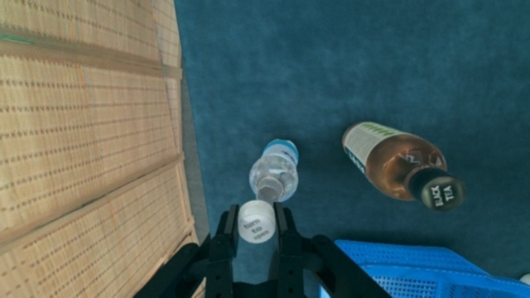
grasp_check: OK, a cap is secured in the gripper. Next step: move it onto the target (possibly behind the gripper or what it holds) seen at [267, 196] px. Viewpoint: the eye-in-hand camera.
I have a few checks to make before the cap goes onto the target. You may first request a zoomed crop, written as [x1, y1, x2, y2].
[200, 170, 300, 270]
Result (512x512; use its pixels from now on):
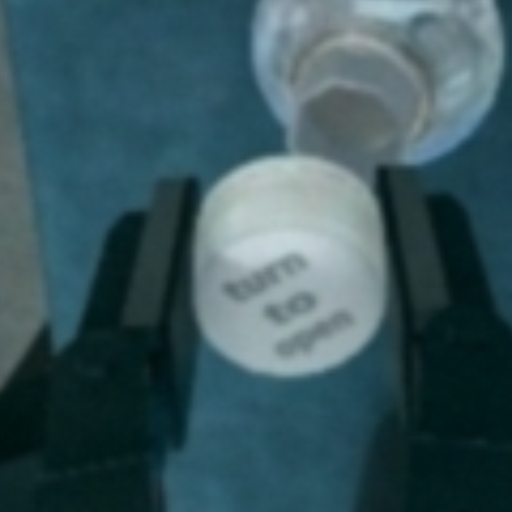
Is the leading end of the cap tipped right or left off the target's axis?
Left
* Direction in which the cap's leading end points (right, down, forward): [-0.04, -0.35, 0.93]
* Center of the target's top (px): (347, 135)
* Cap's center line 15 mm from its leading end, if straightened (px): (269, 288)
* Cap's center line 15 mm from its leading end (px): (290, 297)
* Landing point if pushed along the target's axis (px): (326, 133)
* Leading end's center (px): (290, 231)
